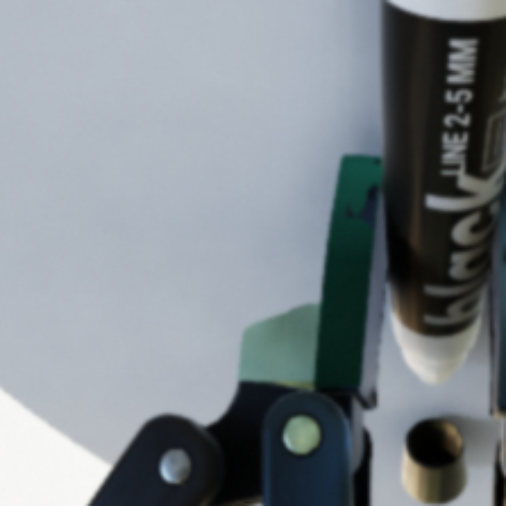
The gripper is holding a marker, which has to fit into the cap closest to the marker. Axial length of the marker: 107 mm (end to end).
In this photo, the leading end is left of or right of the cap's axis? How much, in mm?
left, 0.4 mm

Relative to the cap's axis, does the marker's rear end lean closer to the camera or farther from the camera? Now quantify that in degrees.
closer, 5°

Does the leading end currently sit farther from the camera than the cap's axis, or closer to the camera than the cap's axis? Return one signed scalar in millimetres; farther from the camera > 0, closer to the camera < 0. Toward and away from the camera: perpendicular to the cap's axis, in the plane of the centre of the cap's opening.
2.2
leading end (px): [434, 369]
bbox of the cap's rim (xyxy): [408, 419, 461, 466]
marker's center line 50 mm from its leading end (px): [440, 221]
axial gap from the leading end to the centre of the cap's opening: 32.7 mm
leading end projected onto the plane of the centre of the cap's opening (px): [433, 435]
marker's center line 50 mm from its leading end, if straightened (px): [437, 203]
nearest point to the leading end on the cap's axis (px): [435, 377]
